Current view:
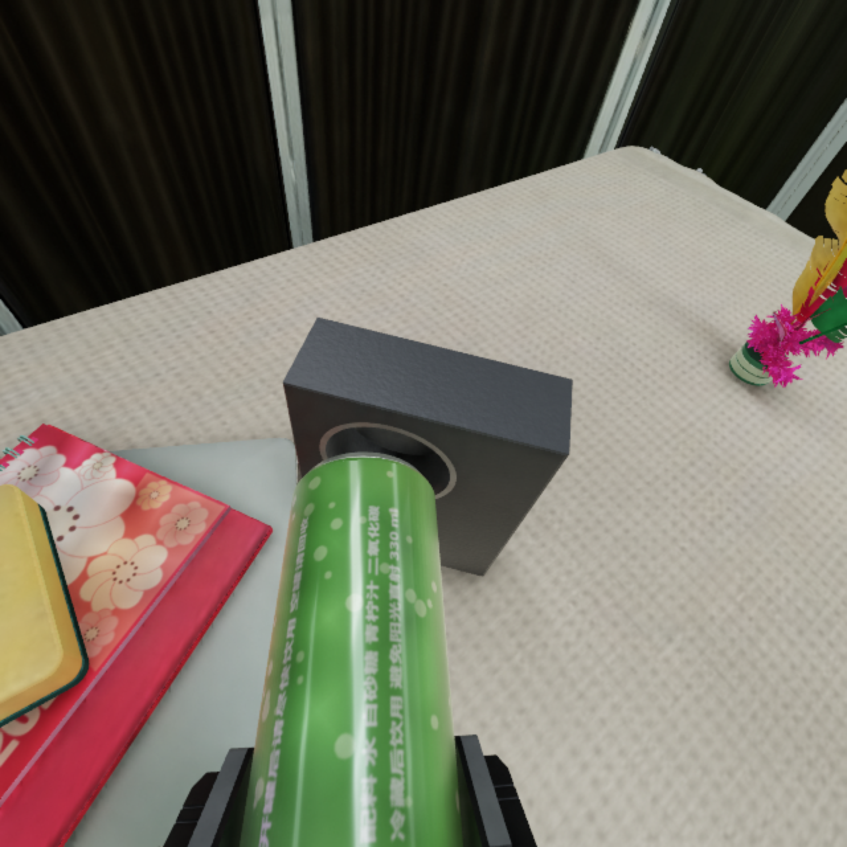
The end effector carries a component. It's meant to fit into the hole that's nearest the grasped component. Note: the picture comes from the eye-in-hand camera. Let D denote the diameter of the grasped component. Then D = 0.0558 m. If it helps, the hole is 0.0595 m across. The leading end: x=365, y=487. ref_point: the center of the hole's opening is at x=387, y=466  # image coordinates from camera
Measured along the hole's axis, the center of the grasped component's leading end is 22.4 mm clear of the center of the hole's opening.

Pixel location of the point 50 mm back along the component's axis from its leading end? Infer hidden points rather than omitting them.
x=361, y=611
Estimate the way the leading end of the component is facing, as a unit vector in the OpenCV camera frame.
[-0.05, -0.75, 0.66]
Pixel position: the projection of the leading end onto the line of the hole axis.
x=373, y=509
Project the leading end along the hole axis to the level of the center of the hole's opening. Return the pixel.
x=380, y=443
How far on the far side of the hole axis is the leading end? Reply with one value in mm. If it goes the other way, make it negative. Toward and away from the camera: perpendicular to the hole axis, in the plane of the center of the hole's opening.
-18
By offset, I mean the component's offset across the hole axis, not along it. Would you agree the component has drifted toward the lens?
Yes
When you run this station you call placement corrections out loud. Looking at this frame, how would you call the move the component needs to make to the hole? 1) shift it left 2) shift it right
2
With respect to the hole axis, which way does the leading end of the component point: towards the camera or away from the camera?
away
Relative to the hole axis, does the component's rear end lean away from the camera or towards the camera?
towards
